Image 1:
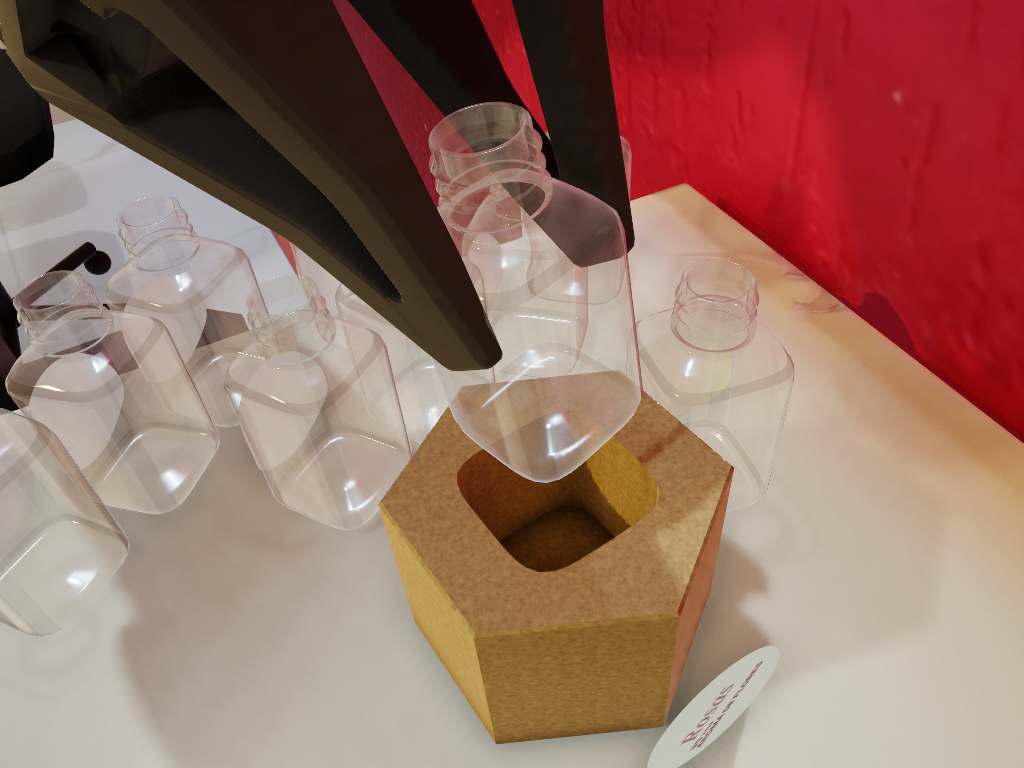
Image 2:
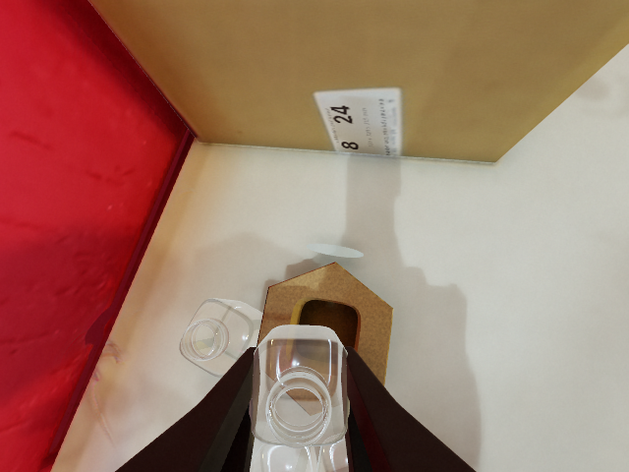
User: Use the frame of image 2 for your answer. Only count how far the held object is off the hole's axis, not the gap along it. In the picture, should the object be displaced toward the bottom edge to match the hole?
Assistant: No
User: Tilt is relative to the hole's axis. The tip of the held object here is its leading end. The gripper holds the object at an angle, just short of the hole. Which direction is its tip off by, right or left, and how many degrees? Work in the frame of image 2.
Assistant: Left, 6 degrees
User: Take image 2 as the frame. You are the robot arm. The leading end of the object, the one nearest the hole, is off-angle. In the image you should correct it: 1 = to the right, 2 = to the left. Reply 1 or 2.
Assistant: 1
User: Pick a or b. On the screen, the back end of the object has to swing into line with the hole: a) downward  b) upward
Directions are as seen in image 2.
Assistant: b
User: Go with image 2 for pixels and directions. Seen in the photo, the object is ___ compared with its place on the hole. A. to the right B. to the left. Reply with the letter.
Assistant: B
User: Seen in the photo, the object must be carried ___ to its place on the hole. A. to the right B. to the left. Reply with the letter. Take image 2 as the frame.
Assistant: A
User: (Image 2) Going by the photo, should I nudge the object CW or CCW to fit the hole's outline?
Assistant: Nudge it 8° CW.
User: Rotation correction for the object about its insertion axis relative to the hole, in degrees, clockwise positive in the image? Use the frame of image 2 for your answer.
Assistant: +8
